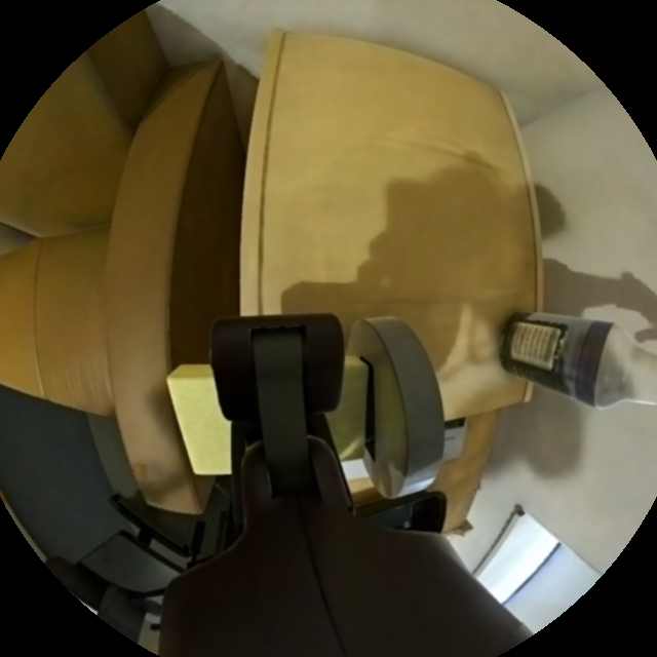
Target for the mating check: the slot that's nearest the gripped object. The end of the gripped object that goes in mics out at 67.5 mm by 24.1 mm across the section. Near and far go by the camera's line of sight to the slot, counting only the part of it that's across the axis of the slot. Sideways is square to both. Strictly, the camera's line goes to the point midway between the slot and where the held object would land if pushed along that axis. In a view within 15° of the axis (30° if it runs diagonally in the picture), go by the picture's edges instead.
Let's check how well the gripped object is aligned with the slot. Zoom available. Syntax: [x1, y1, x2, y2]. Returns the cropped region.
[120, 260, 380, 520]
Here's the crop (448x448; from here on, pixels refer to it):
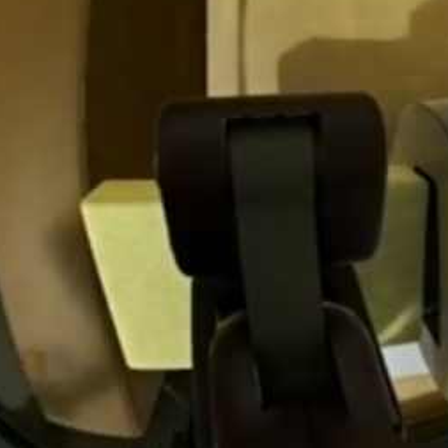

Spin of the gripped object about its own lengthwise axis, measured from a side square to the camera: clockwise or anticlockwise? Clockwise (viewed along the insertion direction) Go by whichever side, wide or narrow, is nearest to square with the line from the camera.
clockwise

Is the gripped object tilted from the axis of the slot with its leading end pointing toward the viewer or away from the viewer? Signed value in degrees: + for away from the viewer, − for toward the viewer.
7

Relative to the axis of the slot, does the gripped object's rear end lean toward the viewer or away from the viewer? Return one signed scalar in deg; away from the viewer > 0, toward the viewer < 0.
-7

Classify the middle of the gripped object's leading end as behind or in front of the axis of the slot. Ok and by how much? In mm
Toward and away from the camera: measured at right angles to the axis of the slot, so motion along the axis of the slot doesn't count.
Unclear from this view: probably between 7.0 mm in front and 5.0 mm behind. I'd look again from closer, or from another side.

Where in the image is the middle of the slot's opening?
[427, 259]

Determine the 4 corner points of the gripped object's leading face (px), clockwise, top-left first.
[407, 164], [432, 181], [423, 341], [403, 311]

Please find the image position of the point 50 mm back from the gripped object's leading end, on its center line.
[283, 272]

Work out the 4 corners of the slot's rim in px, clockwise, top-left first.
[413, 162], [436, 181], [440, 351], [420, 315]

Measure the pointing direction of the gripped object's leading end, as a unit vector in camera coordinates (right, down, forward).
[0.97, -0.05, 0.25]

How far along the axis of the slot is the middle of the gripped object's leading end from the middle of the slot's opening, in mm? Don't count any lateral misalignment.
4.8 mm

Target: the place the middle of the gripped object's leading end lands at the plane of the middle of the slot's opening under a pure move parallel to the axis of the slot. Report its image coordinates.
[428, 253]
